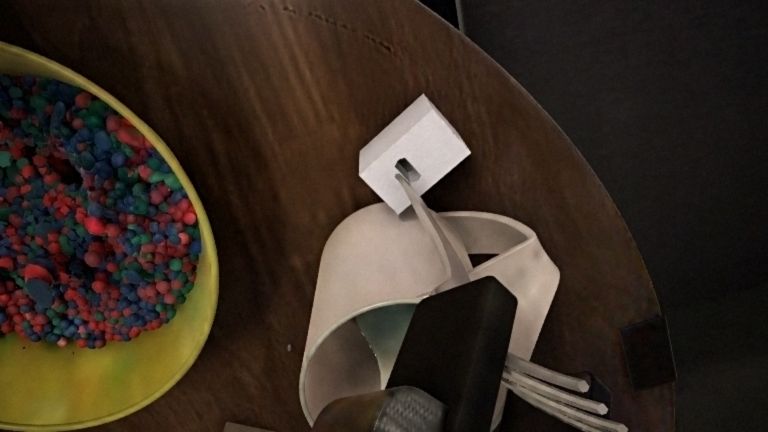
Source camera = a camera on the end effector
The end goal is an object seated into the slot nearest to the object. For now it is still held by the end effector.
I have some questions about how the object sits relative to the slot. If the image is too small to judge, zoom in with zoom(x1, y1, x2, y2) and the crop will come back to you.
zoom(370, 130, 470, 230)
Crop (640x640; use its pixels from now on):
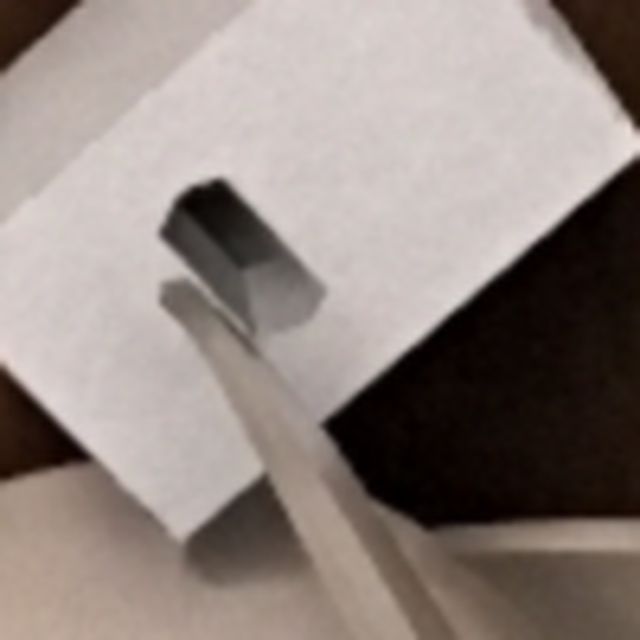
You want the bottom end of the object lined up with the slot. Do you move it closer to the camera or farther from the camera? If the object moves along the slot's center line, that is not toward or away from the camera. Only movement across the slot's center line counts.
Closer
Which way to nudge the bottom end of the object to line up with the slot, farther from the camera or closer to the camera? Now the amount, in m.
Closer, 0.003 m
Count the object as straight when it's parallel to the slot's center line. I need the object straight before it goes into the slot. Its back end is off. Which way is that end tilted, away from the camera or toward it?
Toward the camera.
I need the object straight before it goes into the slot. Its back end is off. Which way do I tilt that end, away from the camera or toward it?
Away from the camera.
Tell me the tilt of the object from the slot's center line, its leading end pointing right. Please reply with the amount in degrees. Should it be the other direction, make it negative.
-6
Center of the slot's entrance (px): (242, 261)
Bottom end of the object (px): (212, 328)
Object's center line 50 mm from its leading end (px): (360, 582)
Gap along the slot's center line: 0.003 m
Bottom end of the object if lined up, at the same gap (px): (245, 276)
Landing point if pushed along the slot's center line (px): (209, 312)
